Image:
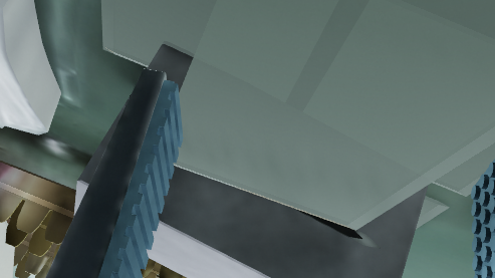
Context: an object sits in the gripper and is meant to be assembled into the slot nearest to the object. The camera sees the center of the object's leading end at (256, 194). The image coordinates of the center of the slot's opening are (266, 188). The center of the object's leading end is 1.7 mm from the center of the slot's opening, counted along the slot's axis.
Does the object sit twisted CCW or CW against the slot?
It sits twisted 9° CCW.

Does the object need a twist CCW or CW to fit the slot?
It needs a 9° twist CW.

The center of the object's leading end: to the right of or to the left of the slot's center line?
left

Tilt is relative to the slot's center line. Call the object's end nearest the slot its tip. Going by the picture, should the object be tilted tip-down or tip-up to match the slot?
tip-up

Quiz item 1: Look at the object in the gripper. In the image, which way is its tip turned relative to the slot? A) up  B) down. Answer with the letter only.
B

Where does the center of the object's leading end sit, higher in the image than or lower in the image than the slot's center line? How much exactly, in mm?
2.7 mm lower

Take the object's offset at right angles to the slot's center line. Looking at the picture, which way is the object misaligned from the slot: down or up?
Down

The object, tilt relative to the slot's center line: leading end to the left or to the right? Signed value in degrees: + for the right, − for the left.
-1
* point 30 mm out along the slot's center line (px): (302, 153)
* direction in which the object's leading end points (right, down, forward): [-0.29, 0.44, 0.85]
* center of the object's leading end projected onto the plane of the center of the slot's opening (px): (255, 196)
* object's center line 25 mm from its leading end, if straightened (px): (284, 166)
